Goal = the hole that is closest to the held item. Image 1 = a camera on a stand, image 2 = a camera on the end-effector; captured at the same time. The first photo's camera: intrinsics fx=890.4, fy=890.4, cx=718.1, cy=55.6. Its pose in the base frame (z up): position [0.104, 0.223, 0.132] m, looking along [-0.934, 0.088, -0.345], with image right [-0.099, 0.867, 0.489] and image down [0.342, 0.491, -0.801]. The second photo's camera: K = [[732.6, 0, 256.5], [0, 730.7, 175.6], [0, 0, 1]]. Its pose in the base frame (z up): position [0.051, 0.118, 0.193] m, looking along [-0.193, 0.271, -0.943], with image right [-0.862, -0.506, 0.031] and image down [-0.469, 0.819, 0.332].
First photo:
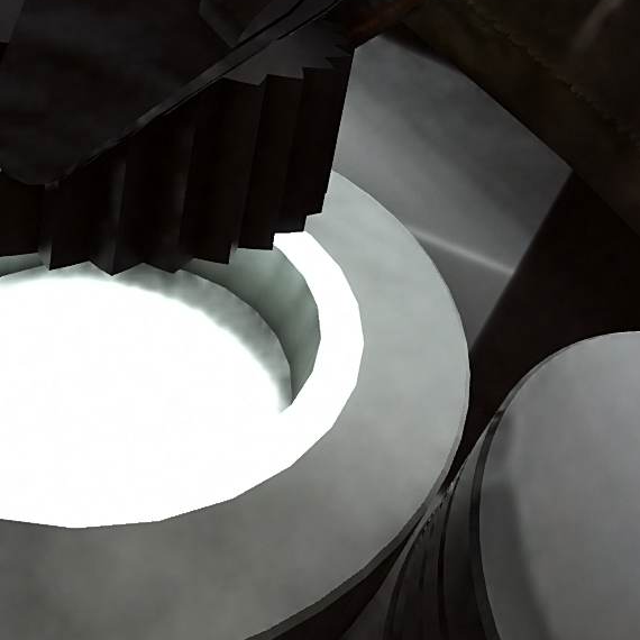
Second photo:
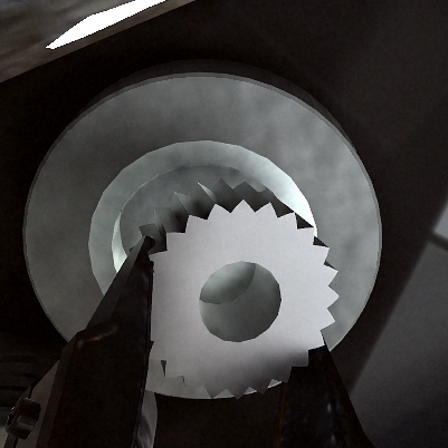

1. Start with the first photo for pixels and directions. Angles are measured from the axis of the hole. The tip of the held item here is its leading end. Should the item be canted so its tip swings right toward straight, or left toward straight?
Left

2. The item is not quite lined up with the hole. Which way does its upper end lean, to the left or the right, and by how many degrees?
To the left, 9°

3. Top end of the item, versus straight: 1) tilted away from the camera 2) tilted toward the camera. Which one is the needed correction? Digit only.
2

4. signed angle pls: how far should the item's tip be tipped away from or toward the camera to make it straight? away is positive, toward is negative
+11°

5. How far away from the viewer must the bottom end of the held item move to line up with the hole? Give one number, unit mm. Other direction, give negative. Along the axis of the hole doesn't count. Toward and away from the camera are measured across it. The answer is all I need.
-4

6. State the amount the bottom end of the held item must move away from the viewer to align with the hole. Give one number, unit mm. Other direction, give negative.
-4

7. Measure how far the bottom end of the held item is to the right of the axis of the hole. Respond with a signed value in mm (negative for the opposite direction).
-4
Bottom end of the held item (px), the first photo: (143, 180)
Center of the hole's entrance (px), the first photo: (135, 315)
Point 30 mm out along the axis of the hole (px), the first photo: (207, 124)
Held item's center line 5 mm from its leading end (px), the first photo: (148, 141)
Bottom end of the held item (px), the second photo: (219, 268)
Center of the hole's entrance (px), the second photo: (203, 249)
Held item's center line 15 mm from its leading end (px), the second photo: (234, 292)
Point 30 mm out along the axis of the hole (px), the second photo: (198, 314)
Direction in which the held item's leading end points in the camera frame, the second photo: [-0.24, -0.18, 0.95]
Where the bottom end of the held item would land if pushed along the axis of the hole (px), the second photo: (220, 235)
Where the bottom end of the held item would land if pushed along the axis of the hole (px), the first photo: (105, 287)
